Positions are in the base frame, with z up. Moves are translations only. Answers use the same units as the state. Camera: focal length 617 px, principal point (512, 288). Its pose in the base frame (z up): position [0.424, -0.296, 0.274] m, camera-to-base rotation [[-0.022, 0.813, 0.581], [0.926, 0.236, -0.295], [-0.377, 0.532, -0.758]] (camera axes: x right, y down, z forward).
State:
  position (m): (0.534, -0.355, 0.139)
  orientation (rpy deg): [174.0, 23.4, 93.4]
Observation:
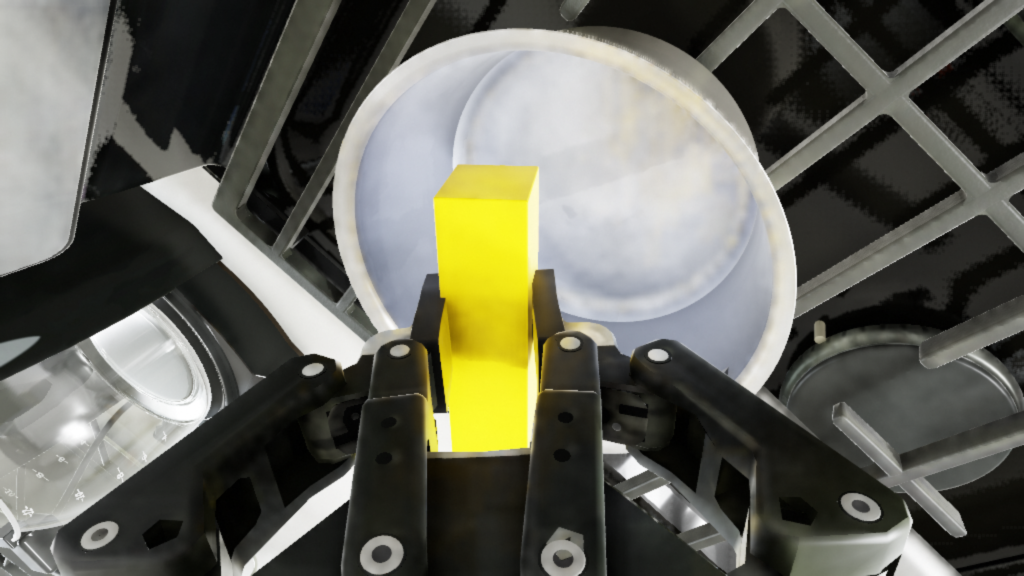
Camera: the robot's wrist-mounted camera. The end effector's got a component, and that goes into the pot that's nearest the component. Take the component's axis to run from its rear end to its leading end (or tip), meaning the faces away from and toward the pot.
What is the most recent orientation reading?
[174.0, 23.4, 93.4]
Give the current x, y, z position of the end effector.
(0.534, -0.355, 0.139)
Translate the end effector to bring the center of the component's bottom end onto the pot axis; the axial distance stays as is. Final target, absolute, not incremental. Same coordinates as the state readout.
(0.537, -0.348, 0.139)
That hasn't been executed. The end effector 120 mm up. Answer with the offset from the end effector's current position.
(0.000, 0.000, 0.120)
